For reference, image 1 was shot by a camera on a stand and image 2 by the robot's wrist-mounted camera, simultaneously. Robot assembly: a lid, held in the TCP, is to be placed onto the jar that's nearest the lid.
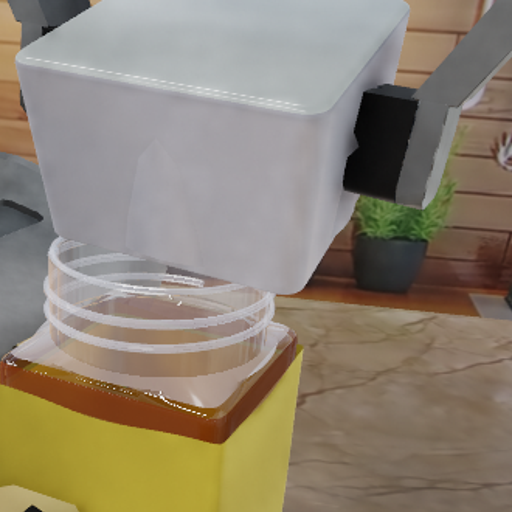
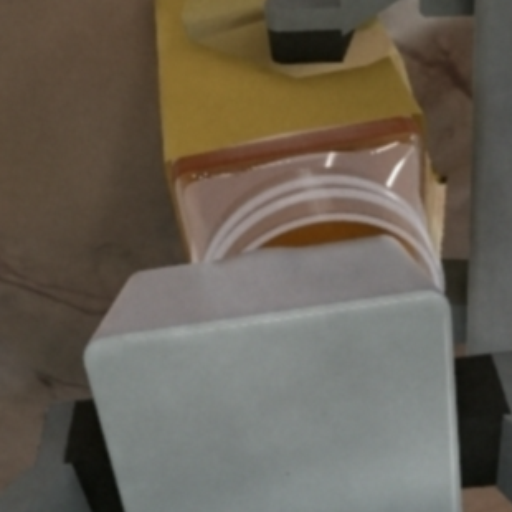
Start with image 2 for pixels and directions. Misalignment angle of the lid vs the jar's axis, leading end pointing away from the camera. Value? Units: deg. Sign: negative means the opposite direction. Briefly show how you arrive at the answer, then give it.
If it were straight, the lid would be seen about 42° from end-on
It's seen about 26° from end-on
Its back end leans 42 - 26 = 16° closer to the camera, so its leading end points farther from the camera
Answer: 16
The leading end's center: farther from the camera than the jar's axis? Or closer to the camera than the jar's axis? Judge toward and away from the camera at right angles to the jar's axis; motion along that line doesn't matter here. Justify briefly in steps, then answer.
Image 2: leading end at (280, 377), jar at (326, 318)
Image 1: leading end at (220, 200), jar at (162, 250)
Let g be the gap along the axis, d the offset away from image 2's camera, and s the offset to the right in image 2
s ≈ -11.5 mm
In image 2 it looks 8.7 mm out along the axis: 0.63 g + 0.77 d + 0.04 s = 8.7
In image 1 it looks 10.8 mm out along the axis: 0.95 g + 0.28 d + 0.11 s = 10.8
Solving: g = 12.1 mm, d = 2.0 mm
Answer: farther
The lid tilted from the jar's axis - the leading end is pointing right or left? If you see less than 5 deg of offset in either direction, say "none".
none
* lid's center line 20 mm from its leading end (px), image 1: (222, 105)
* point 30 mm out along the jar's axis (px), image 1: (169, 103)
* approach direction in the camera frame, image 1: [-0.06, 0.90, 0.44]
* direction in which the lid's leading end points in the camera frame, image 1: [0.01, 0.74, 0.67]
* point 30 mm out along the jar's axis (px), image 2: (354, 422)
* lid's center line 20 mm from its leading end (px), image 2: (284, 428)
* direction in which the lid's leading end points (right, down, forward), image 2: [-0.03, -0.46, 0.89]
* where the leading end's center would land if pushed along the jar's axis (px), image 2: (272, 338)
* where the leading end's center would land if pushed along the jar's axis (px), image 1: (216, 257)
